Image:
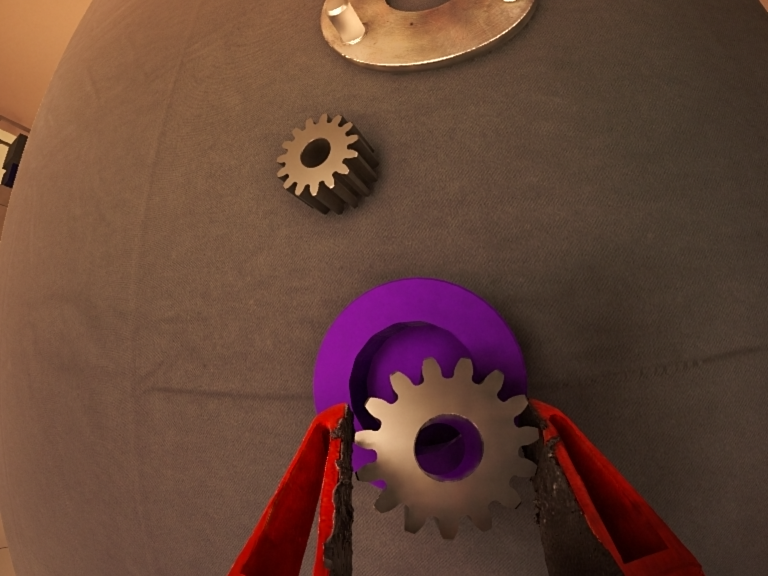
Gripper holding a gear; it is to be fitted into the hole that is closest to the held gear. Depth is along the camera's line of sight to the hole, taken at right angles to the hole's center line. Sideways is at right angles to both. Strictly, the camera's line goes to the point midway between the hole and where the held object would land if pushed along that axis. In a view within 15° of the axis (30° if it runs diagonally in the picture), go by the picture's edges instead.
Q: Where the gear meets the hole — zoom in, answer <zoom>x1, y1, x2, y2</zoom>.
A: <zoom>310, 236, 650, 576</zoom>
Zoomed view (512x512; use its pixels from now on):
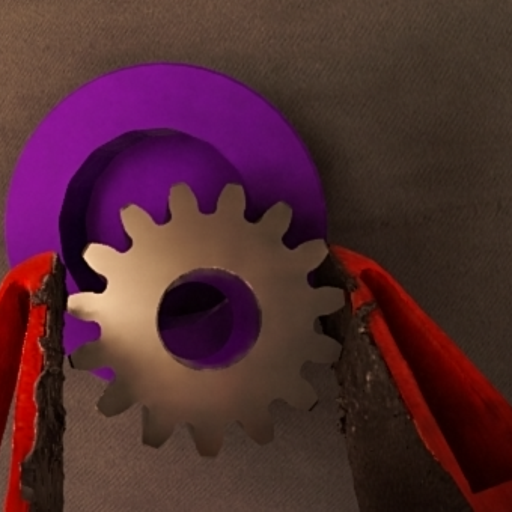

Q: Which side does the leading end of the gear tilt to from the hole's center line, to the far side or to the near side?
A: far side

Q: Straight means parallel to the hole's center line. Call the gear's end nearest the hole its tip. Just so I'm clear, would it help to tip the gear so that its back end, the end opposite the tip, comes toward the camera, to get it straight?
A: No

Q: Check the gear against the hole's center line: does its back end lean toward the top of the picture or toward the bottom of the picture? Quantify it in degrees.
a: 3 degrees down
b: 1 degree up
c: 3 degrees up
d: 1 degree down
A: c

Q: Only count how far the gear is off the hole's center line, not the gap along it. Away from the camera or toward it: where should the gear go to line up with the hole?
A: Away from it

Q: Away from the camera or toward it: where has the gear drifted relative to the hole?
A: Toward it

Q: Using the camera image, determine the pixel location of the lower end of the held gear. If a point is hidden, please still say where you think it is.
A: x=194, y=320

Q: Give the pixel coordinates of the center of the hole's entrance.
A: x=153, y=230

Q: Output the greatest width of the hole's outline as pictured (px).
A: 203

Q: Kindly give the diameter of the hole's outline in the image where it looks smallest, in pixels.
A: 196

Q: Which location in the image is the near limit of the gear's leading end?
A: x=290, y=266

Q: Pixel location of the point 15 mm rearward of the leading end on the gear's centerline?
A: x=202, y=319

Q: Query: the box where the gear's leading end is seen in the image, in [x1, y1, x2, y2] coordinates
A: [80, 212, 302, 429]

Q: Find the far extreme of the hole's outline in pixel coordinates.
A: x=70, y=276

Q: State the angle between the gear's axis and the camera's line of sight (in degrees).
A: 5

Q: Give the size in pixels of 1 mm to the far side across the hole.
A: 4.6

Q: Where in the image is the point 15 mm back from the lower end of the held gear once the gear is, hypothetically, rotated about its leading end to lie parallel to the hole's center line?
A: x=174, y=339

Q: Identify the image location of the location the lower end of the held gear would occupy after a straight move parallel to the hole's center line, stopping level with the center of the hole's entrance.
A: x=204, y=309

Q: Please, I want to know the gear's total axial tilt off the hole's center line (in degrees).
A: 21
